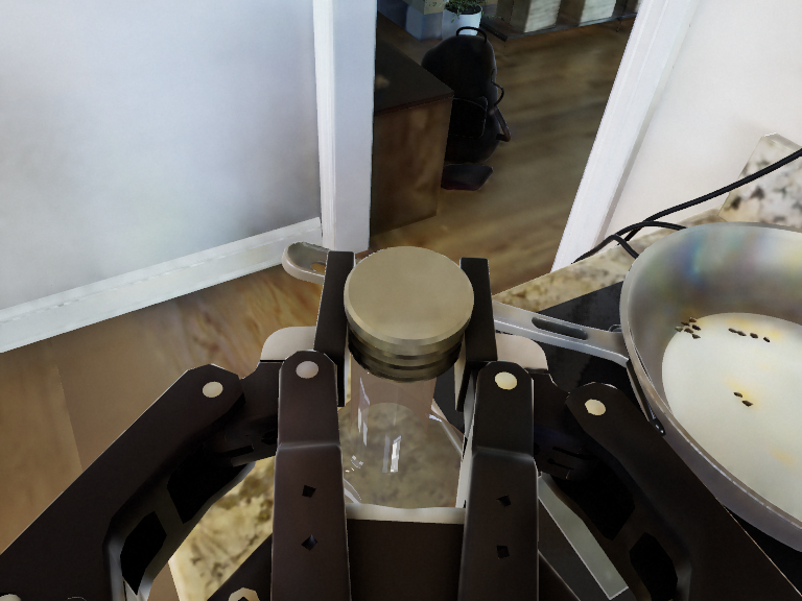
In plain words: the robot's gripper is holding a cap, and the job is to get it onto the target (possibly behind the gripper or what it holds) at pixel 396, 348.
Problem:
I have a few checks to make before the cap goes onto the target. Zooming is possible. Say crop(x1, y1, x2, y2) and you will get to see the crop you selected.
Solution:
crop(270, 210, 500, 440)
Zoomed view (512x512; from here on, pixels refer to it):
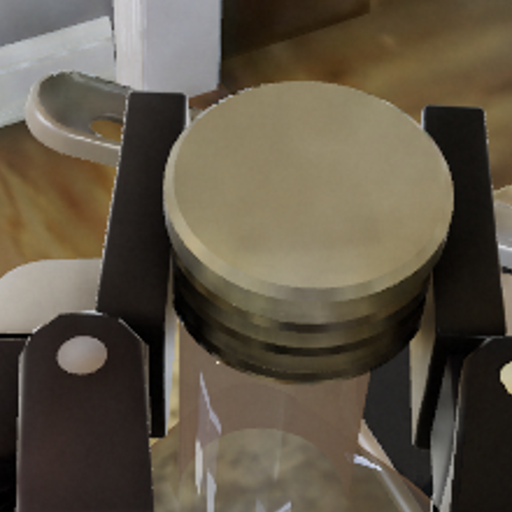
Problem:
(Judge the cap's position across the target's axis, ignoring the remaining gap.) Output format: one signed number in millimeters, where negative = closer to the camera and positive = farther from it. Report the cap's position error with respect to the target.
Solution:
-3.8
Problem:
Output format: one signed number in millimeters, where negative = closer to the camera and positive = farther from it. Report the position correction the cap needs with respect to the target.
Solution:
3.8
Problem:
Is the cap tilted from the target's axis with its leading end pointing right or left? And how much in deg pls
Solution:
0 degrees
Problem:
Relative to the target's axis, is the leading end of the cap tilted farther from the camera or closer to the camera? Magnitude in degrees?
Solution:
Farther, 5 degrees
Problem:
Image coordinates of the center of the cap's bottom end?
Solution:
[300, 272]
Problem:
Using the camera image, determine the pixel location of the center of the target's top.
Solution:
[279, 308]
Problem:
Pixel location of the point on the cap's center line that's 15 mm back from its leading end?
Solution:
[308, 189]
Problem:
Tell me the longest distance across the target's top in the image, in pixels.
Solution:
200 px
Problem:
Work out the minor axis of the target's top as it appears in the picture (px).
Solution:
153 px
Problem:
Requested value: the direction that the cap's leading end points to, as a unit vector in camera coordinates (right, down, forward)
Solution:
[-0.06, 0.64, 0.77]
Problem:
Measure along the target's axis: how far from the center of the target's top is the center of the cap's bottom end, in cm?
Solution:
1.14 cm
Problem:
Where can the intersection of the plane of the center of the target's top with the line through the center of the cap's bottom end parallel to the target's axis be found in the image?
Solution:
[293, 333]
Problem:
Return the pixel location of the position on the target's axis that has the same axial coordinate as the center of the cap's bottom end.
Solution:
[285, 246]
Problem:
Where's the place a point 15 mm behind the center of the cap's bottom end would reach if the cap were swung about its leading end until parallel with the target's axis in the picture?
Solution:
[310, 180]
